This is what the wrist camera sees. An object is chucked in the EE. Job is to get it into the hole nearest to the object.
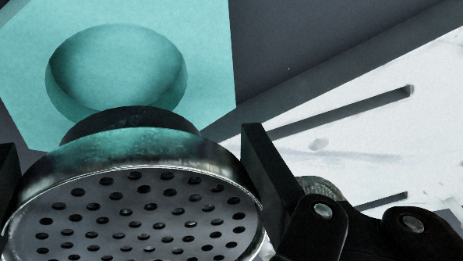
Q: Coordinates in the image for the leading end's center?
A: (131, 157)

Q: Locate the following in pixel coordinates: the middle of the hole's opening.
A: (117, 83)

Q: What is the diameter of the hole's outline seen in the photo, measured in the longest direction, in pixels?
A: 143

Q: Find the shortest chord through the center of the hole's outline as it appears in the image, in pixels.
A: 109

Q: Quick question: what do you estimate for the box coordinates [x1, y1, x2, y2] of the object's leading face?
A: [56, 105, 204, 200]

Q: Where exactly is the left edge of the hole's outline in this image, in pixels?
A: (45, 86)

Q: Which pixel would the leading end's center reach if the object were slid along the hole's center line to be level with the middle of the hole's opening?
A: (128, 105)

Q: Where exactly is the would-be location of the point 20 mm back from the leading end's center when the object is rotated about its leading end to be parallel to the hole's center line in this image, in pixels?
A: (134, 201)

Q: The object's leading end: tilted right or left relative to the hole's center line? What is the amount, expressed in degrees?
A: 0 deg

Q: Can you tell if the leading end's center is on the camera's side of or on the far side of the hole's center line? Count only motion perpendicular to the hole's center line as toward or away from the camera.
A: far side

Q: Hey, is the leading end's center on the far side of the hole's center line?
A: yes
